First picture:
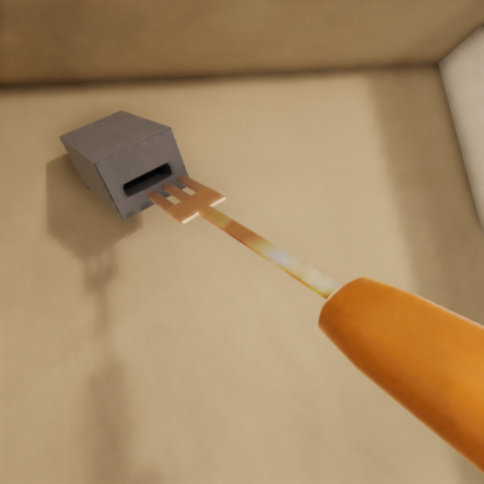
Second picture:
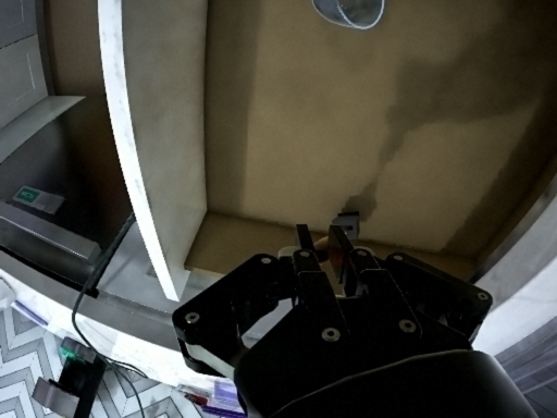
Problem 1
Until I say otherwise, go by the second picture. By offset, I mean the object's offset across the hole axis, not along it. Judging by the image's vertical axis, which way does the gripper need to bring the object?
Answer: Up
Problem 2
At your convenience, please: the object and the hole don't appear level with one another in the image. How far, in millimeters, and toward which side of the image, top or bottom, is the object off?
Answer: Toward the bottom, 1.0 mm
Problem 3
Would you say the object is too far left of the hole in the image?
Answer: Yes
